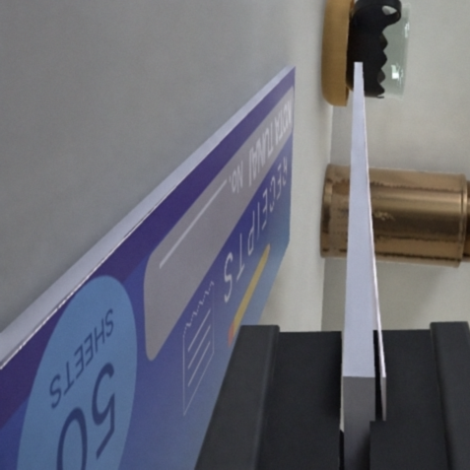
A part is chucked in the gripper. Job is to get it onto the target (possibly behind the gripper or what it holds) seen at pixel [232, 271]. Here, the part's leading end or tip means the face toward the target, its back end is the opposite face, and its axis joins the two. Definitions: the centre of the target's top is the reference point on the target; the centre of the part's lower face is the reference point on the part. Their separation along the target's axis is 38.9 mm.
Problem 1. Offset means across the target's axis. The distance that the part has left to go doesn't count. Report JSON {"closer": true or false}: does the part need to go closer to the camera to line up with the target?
{"closer": false}

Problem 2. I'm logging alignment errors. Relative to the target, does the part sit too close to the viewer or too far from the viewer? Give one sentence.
It sits too close to the viewer.

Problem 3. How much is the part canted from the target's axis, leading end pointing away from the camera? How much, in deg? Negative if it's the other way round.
-1

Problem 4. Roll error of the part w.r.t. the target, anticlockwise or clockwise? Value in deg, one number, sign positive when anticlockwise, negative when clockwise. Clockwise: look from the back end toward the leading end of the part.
-1
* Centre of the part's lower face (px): (354, 262)
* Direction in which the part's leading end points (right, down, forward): [-1.00, 0.01, -0.03]
